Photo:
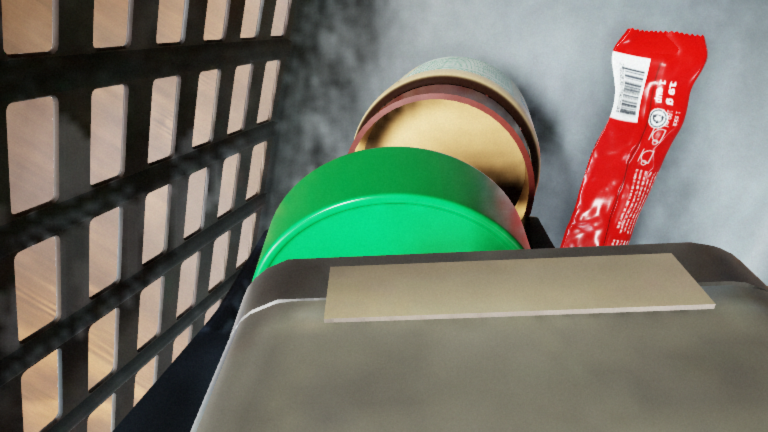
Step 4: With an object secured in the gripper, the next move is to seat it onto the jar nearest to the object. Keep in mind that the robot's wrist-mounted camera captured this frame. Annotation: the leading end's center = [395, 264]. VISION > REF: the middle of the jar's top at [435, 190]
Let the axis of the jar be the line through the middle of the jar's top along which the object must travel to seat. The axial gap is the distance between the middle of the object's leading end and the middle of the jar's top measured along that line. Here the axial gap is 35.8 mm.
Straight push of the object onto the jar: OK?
Not yet. Swing the object's back end 12 degrees to the left and 7 degrees toward the viewer, pivoting on its leading end. Move the object 0.37 cm to the right and 0.98 cm toward the viewer. Then push it straight on.
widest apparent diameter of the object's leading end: 261 px
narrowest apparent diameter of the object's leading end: 209 px
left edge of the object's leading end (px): [267, 236]
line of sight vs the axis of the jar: 20 degrees
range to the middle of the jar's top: 16.4 cm
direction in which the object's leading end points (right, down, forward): [0.02, -0.53, 0.85]
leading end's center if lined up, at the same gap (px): [421, 236]
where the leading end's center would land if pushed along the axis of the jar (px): [414, 214]
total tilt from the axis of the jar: 14 degrees
